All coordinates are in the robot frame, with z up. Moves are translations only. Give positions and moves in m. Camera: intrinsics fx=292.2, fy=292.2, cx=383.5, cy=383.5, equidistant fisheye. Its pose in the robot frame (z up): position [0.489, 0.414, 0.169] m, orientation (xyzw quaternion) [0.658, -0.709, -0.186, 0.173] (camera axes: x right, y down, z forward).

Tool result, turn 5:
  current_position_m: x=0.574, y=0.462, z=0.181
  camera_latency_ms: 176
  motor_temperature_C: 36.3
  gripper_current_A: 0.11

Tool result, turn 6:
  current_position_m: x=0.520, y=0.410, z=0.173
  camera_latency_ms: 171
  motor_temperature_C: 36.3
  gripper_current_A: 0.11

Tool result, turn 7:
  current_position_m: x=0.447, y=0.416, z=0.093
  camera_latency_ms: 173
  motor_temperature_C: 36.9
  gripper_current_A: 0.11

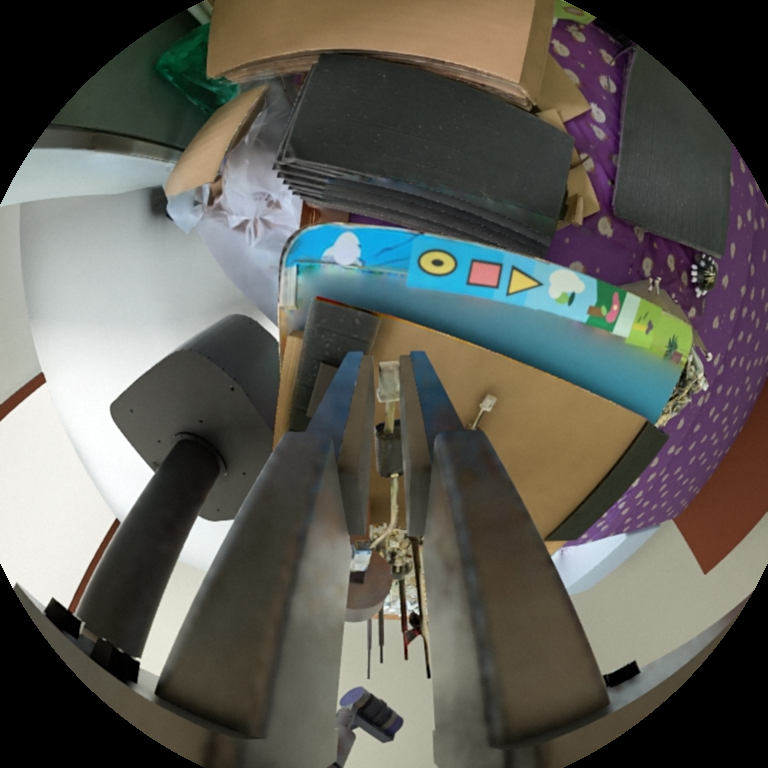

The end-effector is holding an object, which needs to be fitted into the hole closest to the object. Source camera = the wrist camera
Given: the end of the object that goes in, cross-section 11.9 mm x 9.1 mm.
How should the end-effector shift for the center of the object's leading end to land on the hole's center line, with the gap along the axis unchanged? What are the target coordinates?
x=0.447, y=0.415, z=0.090
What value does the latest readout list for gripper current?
0.11 A
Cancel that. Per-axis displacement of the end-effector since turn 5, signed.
x=-0.127, y=-0.046, z=-0.088
